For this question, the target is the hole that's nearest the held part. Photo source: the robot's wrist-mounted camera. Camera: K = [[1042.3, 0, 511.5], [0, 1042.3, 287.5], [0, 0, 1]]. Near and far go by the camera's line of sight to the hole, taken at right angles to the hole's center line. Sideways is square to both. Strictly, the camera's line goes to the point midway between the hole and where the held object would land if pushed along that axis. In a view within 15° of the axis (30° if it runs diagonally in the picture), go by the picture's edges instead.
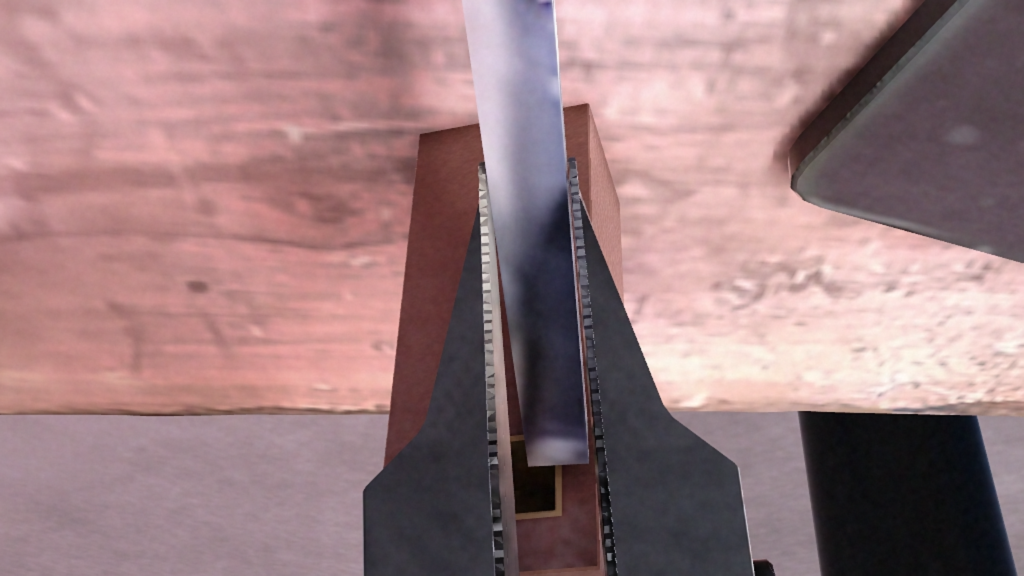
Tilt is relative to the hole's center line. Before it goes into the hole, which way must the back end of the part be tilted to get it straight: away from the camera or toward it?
The back end must be tilted 6.5° toward the camera.

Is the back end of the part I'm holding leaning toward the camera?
No.

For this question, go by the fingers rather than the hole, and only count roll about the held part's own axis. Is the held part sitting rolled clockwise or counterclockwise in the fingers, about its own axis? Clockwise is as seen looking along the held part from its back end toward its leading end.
clockwise

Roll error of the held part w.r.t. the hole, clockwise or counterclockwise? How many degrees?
counterclockwise, 2.6°

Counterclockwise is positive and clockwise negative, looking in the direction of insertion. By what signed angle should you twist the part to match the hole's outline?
-2.6°

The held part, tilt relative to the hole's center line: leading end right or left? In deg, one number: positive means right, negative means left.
-14.1

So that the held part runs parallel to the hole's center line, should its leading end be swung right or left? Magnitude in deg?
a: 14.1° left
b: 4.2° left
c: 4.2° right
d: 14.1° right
d

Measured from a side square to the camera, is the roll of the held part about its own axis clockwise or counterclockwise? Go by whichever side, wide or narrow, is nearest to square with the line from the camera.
clockwise
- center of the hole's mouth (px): (516, 476)
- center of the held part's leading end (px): (558, 441)
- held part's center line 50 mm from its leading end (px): (523, 127)
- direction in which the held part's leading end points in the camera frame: [0.10, 0.74, 0.67]
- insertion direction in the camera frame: [0.27, 0.57, 0.78]

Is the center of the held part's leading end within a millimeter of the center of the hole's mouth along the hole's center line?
no
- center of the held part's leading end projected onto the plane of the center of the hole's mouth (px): (571, 466)
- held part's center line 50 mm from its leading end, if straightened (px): (434, 207)
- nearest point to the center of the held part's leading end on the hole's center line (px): (501, 452)
